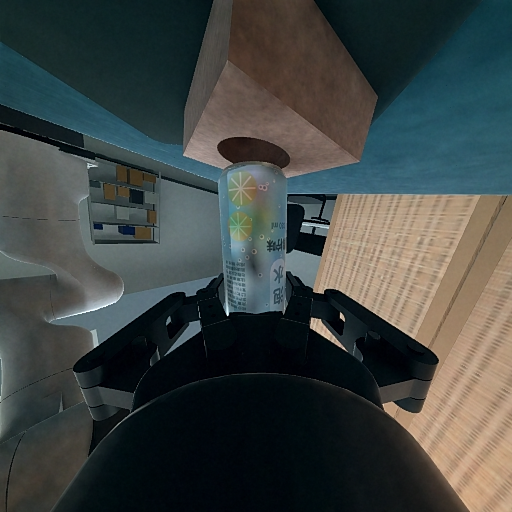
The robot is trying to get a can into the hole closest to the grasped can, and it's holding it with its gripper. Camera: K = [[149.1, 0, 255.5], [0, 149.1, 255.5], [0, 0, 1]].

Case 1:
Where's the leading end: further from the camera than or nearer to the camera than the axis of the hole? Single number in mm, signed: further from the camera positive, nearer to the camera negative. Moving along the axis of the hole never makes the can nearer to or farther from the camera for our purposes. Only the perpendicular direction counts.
0

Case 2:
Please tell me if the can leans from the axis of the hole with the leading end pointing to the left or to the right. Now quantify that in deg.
left, 9°

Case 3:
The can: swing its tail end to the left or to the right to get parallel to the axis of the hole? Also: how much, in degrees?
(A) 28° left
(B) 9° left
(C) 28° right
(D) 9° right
B

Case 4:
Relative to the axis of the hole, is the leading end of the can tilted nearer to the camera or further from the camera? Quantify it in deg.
further, 3°

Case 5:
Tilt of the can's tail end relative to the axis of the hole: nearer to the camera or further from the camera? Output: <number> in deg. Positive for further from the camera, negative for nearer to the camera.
-3

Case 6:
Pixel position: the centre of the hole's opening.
(254, 157)

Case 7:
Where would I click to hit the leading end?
(252, 173)

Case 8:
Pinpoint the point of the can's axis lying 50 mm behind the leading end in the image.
(253, 236)

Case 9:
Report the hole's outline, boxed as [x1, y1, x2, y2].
[217, 136, 290, 170]

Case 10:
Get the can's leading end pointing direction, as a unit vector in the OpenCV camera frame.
[-0.01, -0.98, -0.19]

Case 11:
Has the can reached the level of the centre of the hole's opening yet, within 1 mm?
no

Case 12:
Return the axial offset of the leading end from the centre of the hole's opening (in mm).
12 mm

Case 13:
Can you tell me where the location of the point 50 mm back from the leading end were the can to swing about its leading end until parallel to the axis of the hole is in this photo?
(244, 235)
